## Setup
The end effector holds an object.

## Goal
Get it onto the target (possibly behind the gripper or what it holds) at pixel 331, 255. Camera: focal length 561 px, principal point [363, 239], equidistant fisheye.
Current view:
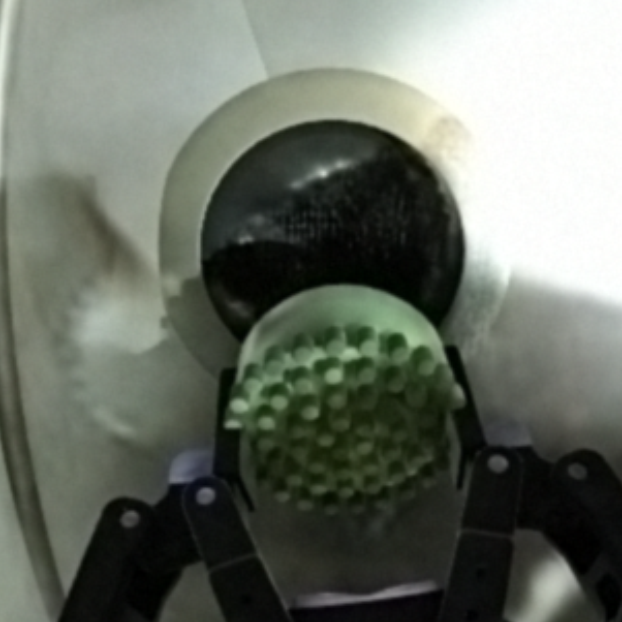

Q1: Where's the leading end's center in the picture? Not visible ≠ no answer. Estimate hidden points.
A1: [341, 366]
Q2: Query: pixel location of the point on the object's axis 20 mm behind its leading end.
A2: [344, 410]
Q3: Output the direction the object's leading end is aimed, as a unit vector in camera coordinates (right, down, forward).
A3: [-0.07, -0.41, 0.91]
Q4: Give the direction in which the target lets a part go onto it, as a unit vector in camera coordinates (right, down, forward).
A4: [-0.04, -0.17, 0.98]
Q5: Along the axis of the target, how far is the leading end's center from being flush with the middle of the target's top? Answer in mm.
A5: Can't tell exactly from nearly end-on: about 5 to 24 mm. A side view would settle it.
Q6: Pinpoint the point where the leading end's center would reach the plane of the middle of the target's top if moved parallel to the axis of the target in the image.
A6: [341, 353]
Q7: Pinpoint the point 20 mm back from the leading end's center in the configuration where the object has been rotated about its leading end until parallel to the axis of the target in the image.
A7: [342, 395]
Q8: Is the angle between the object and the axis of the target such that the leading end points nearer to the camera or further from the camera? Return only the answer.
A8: nearer
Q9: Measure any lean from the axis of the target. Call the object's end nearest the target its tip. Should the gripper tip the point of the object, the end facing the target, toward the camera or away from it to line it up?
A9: Away from it
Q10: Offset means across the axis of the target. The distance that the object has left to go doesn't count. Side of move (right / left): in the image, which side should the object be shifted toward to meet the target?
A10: Left
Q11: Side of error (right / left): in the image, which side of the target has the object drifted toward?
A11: Right
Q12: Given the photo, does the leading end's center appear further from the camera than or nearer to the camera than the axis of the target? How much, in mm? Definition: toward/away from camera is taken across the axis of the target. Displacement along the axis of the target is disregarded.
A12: 32.3 mm further
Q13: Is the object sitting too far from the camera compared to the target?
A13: Yes
